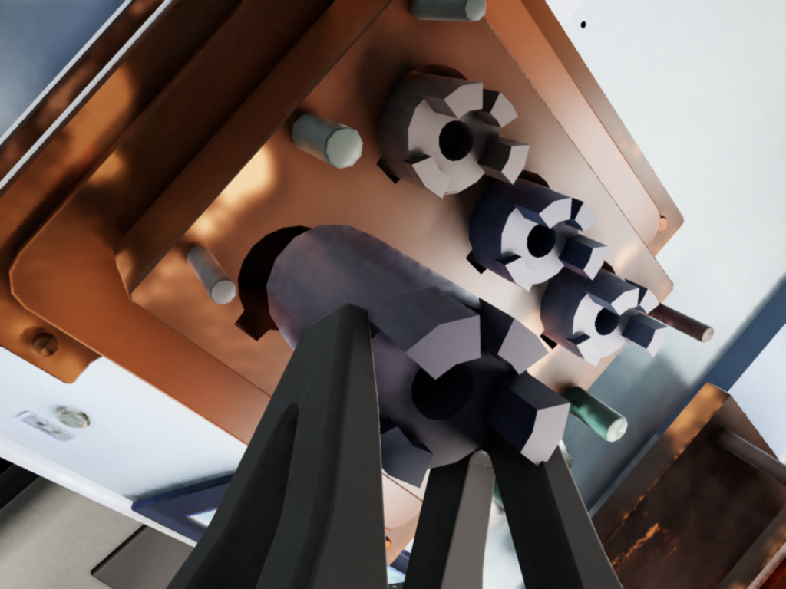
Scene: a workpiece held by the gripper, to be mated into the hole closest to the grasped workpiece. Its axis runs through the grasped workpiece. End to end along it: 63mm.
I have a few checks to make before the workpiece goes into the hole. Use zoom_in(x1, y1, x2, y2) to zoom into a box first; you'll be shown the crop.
zoom_in(150, 10, 640, 500)
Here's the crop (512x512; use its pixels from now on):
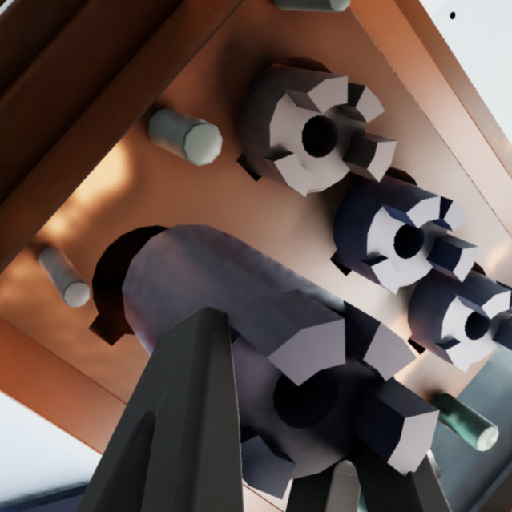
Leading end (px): (192, 292)
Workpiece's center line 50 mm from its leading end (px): (298, 388)
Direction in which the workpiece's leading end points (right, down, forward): [-0.37, -0.28, 0.89]
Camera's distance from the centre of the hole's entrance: 19.2 cm
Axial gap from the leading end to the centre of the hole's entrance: 40 mm
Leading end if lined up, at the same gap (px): (204, 351)
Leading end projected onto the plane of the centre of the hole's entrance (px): (131, 237)

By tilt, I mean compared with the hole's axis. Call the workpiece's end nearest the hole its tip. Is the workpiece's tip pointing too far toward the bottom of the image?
Yes

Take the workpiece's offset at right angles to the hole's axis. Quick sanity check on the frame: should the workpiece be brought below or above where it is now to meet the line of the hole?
Below

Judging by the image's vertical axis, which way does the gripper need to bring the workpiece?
Down

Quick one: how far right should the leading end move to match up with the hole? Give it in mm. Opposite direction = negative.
2

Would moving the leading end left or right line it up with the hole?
Right

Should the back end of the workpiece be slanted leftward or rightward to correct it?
It should be slanted rightward.
